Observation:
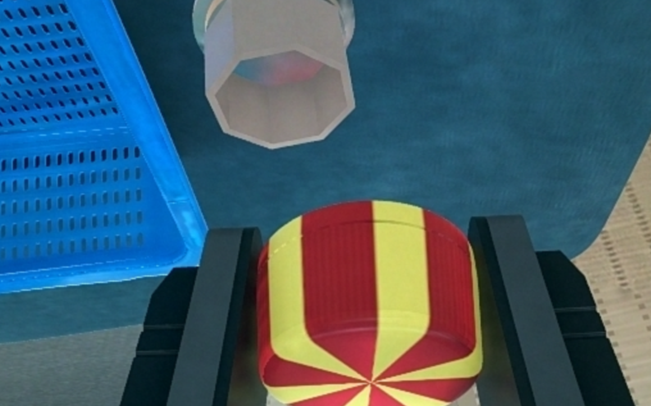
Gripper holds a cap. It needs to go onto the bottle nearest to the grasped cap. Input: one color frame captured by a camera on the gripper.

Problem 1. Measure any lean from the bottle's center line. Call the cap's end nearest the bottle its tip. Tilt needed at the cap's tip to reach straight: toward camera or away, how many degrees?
Toward, 8°

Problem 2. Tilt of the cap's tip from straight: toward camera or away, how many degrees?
Away, 8°

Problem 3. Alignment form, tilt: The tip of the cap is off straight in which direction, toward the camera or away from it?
The tip is off straight by 8° away from the camera.

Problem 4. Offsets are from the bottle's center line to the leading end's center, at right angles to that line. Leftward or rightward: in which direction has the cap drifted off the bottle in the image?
Rightward

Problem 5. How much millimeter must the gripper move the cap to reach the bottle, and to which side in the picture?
9.6 mm to the left

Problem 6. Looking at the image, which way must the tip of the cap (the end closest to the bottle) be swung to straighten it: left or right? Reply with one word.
left

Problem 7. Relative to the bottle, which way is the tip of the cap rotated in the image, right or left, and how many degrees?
Right, 6 degrees
